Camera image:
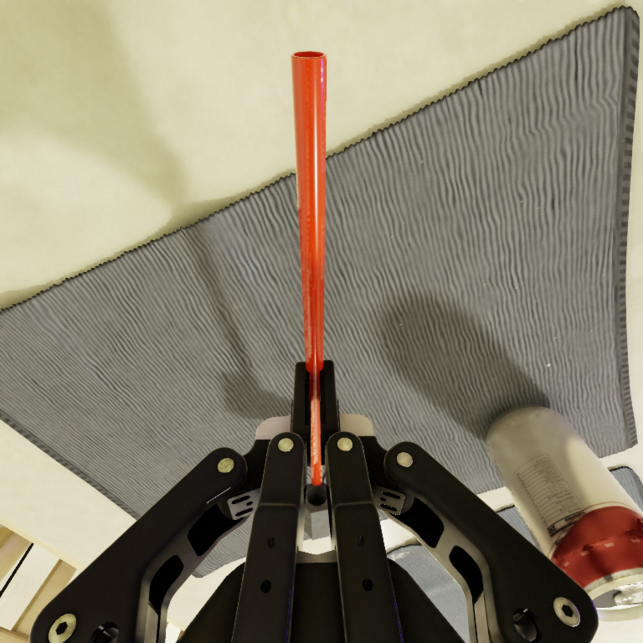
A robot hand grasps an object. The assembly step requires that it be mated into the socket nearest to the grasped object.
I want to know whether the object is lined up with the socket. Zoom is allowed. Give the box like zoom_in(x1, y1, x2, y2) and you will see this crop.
zoom_in(270, 420, 370, 520)
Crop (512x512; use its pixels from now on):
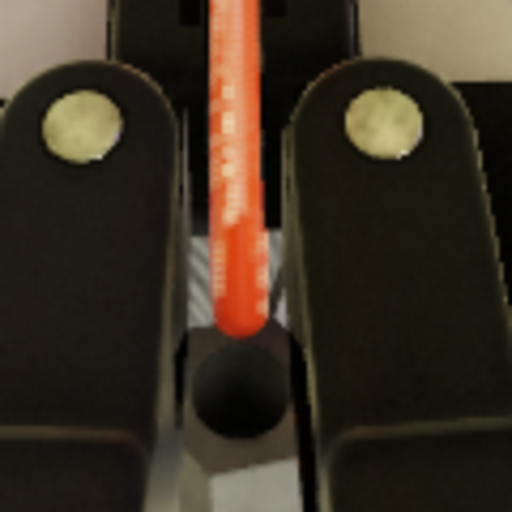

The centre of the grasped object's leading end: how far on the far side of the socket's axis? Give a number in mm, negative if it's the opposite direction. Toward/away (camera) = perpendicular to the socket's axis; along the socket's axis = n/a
+9.2

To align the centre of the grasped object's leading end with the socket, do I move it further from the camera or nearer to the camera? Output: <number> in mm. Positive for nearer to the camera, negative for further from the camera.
+9.2

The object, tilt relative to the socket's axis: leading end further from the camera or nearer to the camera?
further

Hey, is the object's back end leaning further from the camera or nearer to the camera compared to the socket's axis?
nearer

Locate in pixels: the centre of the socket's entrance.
(241, 390)

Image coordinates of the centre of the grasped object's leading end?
(240, 308)

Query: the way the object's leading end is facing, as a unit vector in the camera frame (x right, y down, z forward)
[0.00, 0.70, 0.72]

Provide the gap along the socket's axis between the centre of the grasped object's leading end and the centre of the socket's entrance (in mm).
3.4

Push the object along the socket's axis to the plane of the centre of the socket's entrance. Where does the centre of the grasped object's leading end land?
(240, 324)

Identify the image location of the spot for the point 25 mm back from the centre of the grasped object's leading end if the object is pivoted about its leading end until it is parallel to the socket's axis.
(235, 180)
